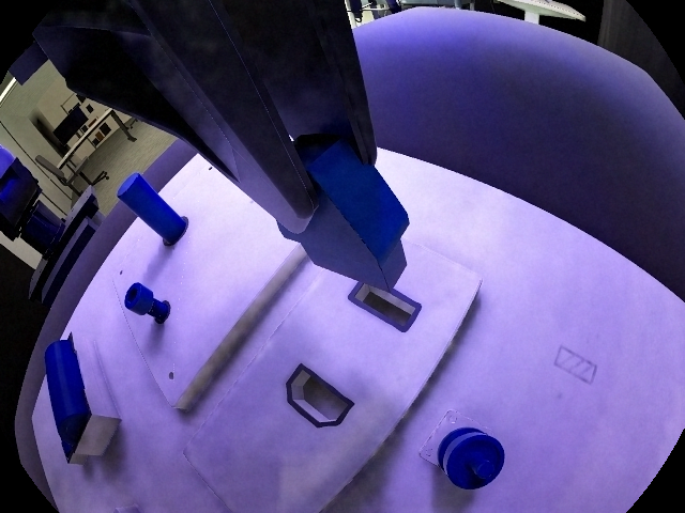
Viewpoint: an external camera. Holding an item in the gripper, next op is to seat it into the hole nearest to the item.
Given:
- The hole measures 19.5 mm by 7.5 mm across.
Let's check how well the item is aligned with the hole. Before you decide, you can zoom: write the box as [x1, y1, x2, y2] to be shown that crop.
[240, 110, 540, 410]
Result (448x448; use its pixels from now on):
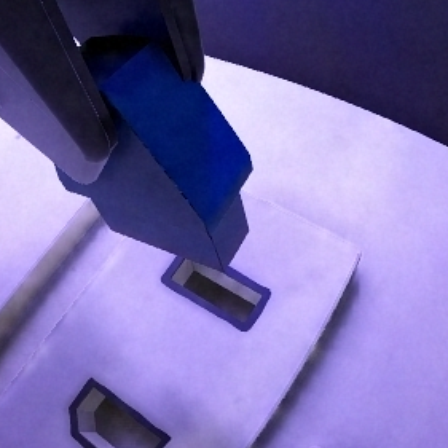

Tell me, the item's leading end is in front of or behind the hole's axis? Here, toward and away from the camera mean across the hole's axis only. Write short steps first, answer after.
Leading end at [175, 230], hole at [215, 286]
Gap along the axis ≈ 34.8 mm
Pushed straight in, it lands at [203, 308]
Its miss has a component of 18.3 px toward the viewer
Scale that way ≈ 4.42 px/mm
Offset = 18.3 / 4.42 = 4.1 mm
=> In front

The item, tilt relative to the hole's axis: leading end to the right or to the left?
Right

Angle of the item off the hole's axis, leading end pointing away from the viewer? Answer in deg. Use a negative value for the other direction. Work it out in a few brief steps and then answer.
Leading end at [175, 230]
20 mm back along its center line: [116, 103]
If it were straight, that would be at [136, 124]
The difference has a component of 29.3 px away from the viewer
At about 7.01 px/mm, that's 29.3 / 7.01 = 4.2 mm
Its top leans asin(4.2 / 20) = 12° that way, so its leading end points toward the viewer
=> -12

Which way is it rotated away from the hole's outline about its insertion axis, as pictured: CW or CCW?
CCW
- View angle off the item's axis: 43°
